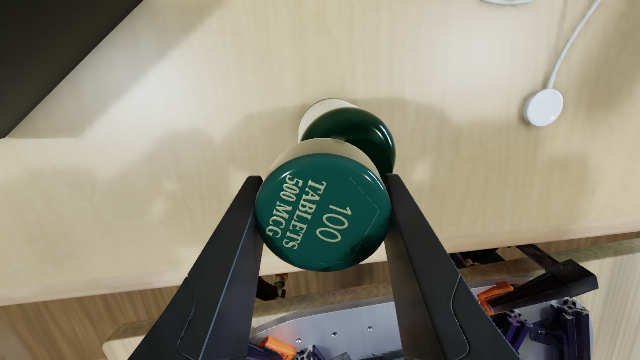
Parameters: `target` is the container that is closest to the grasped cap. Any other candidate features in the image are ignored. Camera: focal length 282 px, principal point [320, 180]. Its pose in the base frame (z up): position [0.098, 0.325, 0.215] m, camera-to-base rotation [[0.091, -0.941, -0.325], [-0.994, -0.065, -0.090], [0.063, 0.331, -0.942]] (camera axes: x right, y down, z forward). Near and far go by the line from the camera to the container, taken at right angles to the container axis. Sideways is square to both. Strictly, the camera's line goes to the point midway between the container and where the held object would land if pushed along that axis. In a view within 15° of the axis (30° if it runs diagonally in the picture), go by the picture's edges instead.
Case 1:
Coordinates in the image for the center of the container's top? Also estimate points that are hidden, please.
[356, 174]

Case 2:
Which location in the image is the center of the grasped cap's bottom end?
[323, 193]

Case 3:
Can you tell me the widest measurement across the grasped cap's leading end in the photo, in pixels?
116

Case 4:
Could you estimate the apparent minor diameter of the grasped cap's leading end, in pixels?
103

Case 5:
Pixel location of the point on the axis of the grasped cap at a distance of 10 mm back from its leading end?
[322, 207]

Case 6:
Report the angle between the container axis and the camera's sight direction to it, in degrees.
21

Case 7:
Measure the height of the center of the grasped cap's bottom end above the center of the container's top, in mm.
22.1

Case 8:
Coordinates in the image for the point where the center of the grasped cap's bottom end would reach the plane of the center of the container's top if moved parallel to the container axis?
[319, 173]

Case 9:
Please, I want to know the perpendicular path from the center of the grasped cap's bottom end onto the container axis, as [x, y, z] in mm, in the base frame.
[0.6, -15.7, 0.0]

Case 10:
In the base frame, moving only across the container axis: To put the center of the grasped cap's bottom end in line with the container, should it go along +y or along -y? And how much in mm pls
15.7 mm -y

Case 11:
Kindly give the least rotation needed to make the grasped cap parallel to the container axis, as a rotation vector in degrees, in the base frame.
[5, 6, 0]

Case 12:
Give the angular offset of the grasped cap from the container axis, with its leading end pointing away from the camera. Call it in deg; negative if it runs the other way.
-3

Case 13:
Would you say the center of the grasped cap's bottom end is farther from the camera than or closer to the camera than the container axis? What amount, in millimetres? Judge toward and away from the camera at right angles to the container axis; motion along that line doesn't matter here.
6.5 mm closer

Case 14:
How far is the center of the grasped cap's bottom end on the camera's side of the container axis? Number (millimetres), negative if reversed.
6.5

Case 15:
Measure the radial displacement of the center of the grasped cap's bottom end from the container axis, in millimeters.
15.7
